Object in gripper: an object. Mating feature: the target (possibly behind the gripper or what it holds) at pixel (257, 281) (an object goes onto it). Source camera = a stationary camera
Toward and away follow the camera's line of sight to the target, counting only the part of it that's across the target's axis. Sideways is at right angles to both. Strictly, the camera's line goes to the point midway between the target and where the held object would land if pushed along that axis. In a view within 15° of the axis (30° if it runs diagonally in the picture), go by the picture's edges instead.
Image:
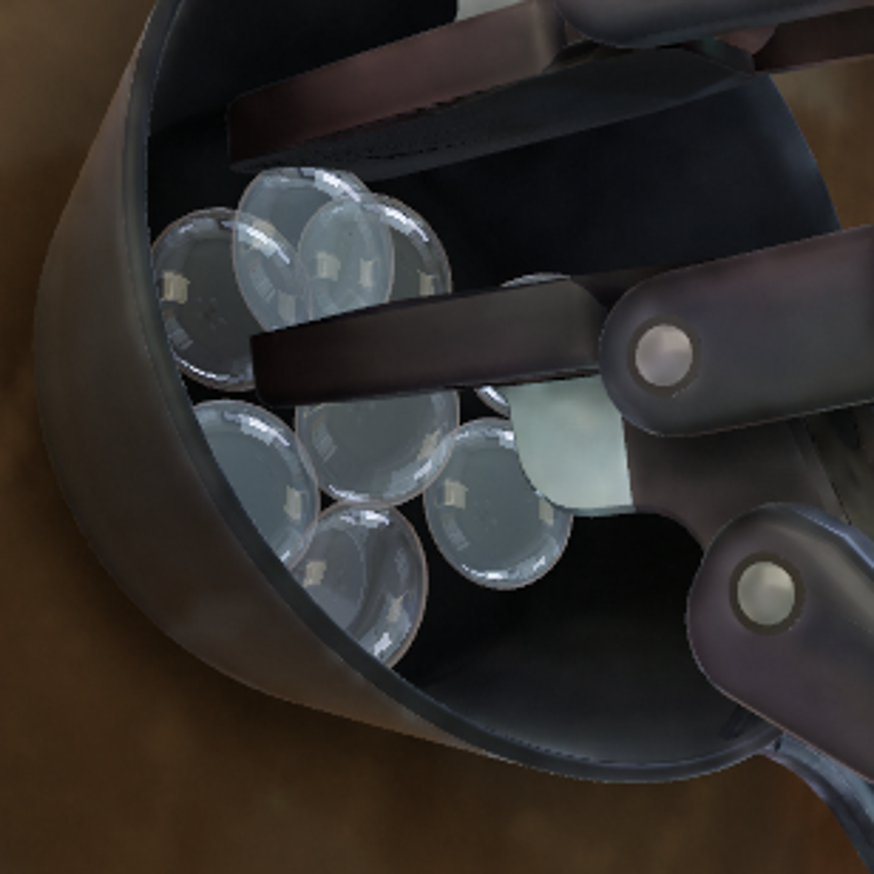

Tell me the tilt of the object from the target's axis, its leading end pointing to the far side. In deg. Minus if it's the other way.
-8

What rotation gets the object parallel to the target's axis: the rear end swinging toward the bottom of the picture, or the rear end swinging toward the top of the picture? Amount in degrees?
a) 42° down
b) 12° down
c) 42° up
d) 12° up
d

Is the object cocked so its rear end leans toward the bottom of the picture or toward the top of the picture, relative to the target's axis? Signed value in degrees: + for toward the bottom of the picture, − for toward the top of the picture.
12

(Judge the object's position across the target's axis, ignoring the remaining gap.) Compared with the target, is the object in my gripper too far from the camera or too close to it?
It's too far from the camera.

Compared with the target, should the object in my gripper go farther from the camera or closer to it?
It should go closer to the camera.

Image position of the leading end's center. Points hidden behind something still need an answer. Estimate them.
(288, 260)

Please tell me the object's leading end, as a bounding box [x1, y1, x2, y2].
[220, 170, 351, 352]

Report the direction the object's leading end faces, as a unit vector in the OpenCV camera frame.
[-0.75, 0.11, 0.65]

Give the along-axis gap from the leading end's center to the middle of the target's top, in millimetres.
5.3

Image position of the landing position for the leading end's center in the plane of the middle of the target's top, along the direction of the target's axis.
(260, 277)

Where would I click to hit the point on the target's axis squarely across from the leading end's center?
(285, 265)
